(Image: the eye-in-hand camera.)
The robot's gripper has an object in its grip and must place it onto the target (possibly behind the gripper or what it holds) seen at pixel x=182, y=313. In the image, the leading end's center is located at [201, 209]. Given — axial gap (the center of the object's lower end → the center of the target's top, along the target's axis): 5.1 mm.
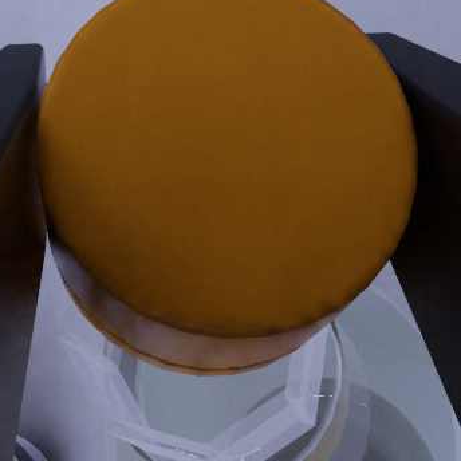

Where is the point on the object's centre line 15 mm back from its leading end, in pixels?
[214, 171]

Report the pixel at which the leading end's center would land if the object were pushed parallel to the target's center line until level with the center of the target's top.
[209, 223]

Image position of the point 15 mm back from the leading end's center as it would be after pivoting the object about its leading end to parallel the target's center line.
[175, 162]

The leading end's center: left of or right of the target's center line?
right

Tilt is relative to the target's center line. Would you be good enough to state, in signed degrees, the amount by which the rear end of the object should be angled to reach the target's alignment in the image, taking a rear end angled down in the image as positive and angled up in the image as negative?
-4°

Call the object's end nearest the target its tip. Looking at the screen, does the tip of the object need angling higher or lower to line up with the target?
Lower

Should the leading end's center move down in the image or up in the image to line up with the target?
down

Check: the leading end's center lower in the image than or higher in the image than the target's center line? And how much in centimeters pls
0.96 cm higher

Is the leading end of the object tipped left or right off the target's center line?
left
